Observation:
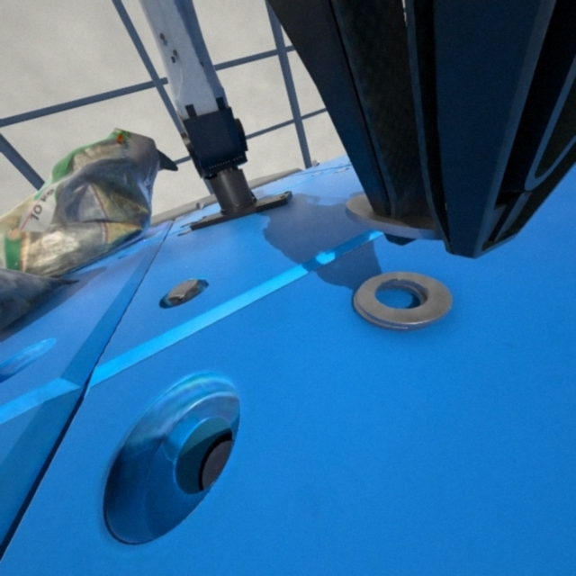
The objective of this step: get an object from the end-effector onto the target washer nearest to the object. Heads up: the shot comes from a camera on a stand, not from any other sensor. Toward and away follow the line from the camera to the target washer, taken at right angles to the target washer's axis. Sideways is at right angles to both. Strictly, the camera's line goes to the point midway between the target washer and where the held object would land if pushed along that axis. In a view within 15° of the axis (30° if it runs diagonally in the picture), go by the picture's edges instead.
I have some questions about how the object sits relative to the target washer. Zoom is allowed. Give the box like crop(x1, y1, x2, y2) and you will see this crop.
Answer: crop(200, 190, 510, 500)
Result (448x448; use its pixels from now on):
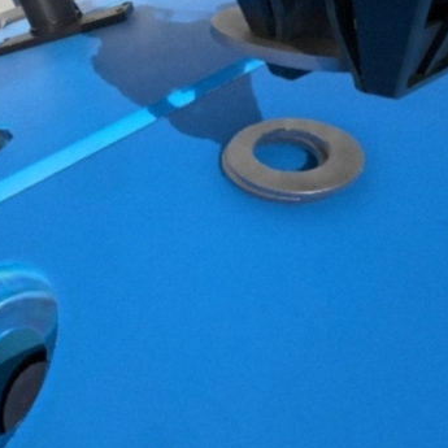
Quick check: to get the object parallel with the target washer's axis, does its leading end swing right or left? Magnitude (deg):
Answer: right, 17 degrees
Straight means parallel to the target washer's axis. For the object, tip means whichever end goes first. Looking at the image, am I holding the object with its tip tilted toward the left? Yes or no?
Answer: Yes
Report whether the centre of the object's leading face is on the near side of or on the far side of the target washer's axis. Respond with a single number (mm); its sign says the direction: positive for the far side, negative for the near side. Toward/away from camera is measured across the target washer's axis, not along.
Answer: -8
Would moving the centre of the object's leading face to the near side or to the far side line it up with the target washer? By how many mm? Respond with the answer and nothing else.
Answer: far side, 8 mm
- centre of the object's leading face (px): [294, 39]
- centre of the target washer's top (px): [288, 148]
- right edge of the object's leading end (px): [399, 53]
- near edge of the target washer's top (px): [286, 190]
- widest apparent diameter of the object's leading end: 195 px
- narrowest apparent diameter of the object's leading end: 48 px
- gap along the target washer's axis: 31 mm
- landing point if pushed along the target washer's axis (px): [288, 167]
